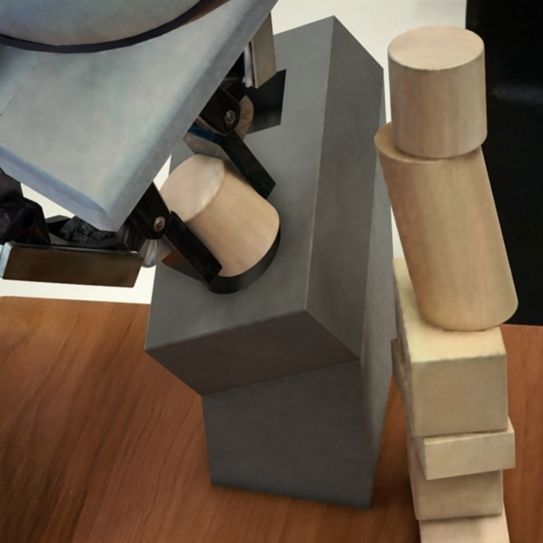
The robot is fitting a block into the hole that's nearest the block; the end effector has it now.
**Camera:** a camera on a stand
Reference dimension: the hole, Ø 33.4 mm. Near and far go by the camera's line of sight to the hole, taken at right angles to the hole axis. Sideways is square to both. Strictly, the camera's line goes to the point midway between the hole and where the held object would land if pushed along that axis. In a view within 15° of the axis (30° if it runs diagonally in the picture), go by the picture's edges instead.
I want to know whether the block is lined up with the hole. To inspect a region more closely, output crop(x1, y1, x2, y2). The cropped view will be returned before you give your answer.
crop(170, 140, 390, 360)
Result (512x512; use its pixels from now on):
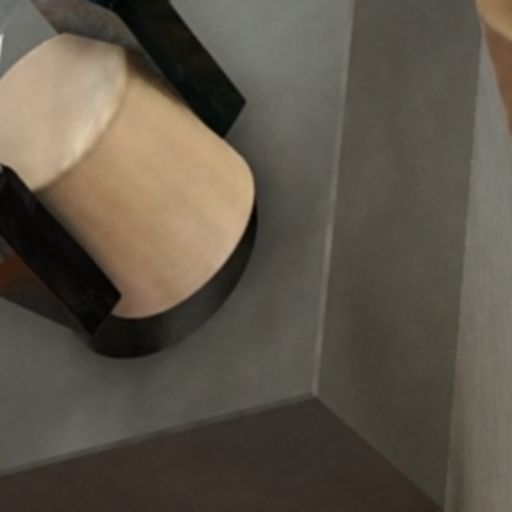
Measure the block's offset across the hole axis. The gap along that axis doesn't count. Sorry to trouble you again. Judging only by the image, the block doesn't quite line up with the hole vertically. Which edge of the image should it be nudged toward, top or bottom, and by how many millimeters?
Bottom, 3.6 mm
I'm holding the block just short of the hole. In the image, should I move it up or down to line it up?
down
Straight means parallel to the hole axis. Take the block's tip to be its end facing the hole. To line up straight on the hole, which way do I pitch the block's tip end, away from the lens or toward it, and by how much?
Away from the lens, 8°
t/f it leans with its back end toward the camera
false
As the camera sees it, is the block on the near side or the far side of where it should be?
the near side
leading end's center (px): (174, 234)
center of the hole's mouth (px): (158, 254)
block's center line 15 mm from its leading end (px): (108, 174)
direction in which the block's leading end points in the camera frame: [0.60, 0.55, 0.58]
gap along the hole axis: 2.7 mm
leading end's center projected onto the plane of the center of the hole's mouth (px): (185, 244)
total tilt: 8°
